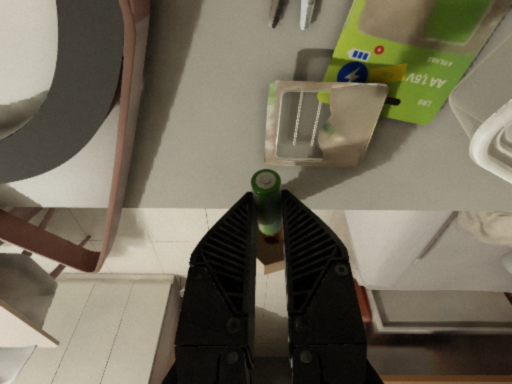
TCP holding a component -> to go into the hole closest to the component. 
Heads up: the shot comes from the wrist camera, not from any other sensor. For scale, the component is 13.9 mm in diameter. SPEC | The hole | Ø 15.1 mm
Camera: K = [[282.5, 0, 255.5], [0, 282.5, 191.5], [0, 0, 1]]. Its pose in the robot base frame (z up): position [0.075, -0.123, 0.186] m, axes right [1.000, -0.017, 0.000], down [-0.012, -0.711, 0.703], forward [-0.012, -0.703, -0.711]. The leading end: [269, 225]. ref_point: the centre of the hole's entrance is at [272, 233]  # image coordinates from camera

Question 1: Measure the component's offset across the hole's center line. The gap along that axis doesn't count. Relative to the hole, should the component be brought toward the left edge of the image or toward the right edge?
It should be brought toward the right edge.

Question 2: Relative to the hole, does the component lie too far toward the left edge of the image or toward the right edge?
It lies too far toward the left edge.

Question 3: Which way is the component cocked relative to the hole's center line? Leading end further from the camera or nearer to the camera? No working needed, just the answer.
nearer

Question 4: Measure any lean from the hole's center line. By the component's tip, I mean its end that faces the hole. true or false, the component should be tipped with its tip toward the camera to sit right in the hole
false

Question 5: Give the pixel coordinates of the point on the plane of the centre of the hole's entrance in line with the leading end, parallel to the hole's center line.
[268, 241]

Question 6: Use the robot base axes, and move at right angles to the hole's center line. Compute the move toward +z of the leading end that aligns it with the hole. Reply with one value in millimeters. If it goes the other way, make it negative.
-5.0

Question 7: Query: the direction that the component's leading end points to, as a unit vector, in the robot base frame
[0.06, -0.97, -0.24]

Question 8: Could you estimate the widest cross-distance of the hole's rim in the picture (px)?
21 px

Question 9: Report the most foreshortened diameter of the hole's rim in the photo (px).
20 px

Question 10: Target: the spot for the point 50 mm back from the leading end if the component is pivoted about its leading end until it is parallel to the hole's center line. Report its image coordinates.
[273, 187]

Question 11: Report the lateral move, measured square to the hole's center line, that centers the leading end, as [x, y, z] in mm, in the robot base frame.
[2.7, 1.7, -5.0]

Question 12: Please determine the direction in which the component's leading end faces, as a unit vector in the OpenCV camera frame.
[0.08, 0.52, 0.85]

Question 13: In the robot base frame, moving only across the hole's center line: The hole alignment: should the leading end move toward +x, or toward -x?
+x

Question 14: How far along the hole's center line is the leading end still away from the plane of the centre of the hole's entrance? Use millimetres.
33.7 mm

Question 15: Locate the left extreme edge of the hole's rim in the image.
[261, 232]

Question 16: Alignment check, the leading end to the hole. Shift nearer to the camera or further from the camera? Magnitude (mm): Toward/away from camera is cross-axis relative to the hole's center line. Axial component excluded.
further, 5.5 mm

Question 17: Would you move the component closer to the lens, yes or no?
No

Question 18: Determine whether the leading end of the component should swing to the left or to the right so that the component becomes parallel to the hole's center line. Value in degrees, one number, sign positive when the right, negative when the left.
-4

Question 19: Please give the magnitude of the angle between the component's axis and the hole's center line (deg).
6°

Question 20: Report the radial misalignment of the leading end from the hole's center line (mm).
5.9 mm
